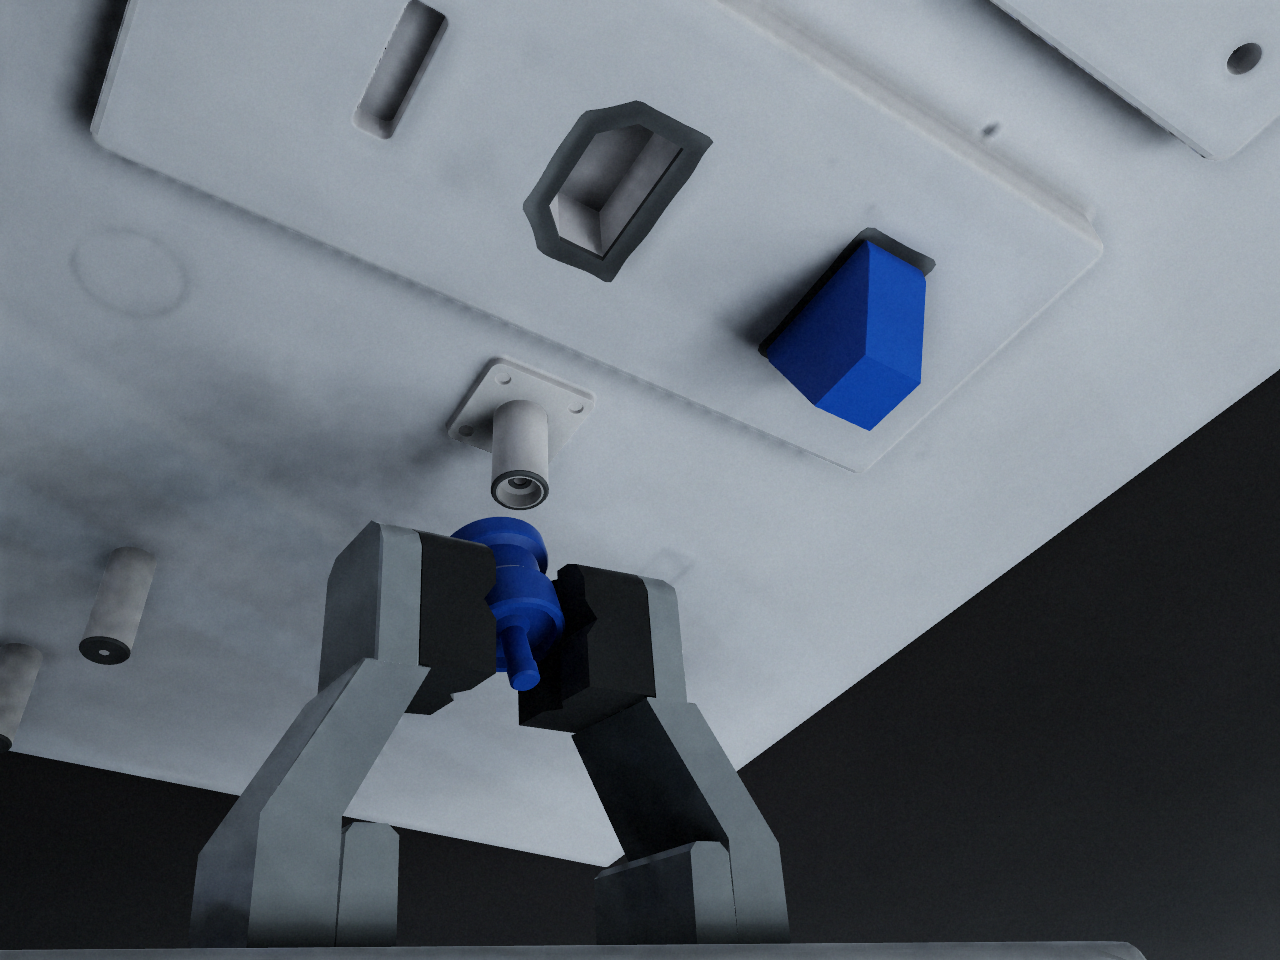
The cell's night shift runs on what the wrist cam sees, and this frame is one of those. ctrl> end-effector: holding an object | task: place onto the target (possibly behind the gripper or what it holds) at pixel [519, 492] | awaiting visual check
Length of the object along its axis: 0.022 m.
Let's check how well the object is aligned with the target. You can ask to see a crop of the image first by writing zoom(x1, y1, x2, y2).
zoom(290, 370, 760, 840)
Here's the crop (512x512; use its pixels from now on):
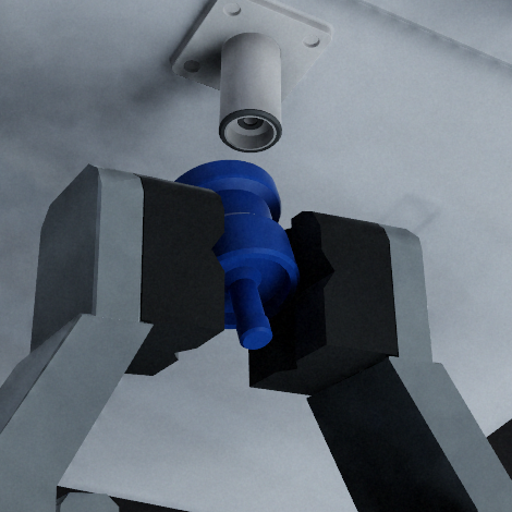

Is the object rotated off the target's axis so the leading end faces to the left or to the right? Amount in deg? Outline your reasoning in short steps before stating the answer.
Leading end at (218, 201)
20 mm back along its center line: (252, 325)
If it were straight, that would be at (214, 342)
The difference has a component of 38.2 px to the right
At about 9.09 px/mm, that's 38.2 / 9.09 = 4.2 mm
Its tail end leans asin(4.2 / 20) = 12° that way, so its leading end points to the left
Answer: 12° left

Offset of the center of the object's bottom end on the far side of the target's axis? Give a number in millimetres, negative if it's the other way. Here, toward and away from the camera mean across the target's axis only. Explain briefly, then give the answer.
Leading end at (218, 201), target at (250, 133)
Gap along the axis ≈ 14.0 mm
Pushed straight on, it lands at (221, 118)
Its miss has a component of 15.0 px nearer to the camera
Scale that way ≈ 5.13 px/mm
Offset = 15.0 / 5.13 = 2.9 mm
Answer: -2.9

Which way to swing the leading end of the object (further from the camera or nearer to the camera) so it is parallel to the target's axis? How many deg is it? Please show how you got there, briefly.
If it were straight, the object would be seen about 51° from end-on
It's seen about 45° from end-on
Its tail end leans 51 - 45 = 6° nearer to the camera, so its leading end points further from the camera
Answer: 6° nearer

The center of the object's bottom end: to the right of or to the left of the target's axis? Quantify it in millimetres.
3.9 mm left

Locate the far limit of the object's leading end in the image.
(219, 242)

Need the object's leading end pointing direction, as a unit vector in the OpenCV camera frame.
[-0.29, -0.64, 0.72]

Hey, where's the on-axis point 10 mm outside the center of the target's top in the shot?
(249, 191)

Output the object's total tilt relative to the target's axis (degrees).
14
